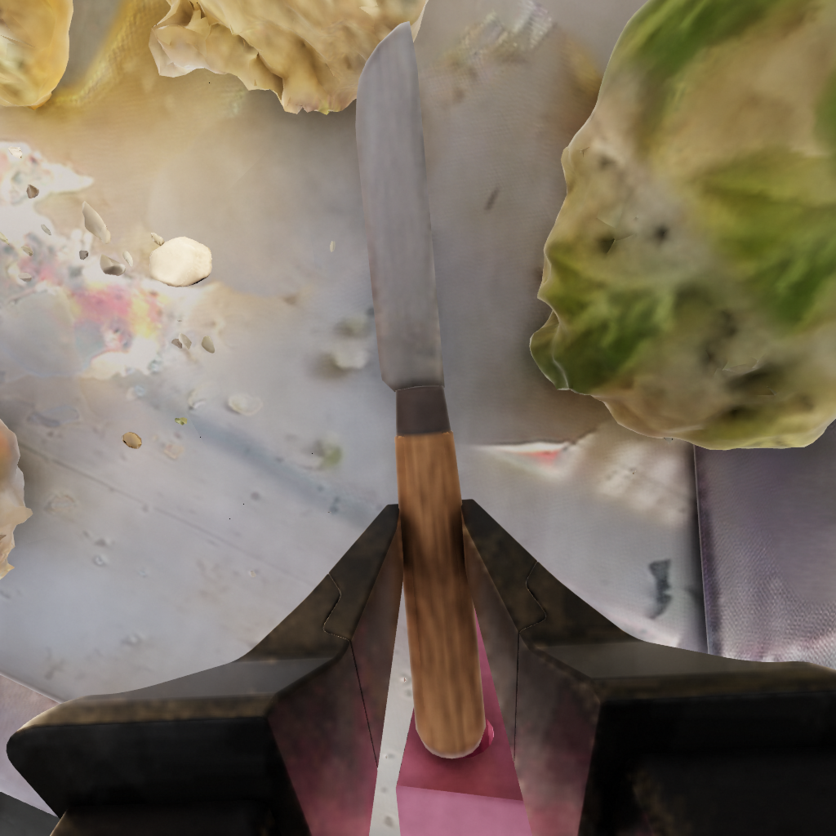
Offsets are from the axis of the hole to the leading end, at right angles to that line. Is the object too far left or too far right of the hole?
left

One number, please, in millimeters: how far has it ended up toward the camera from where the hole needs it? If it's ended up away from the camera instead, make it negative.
+5.0 mm

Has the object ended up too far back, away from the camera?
No
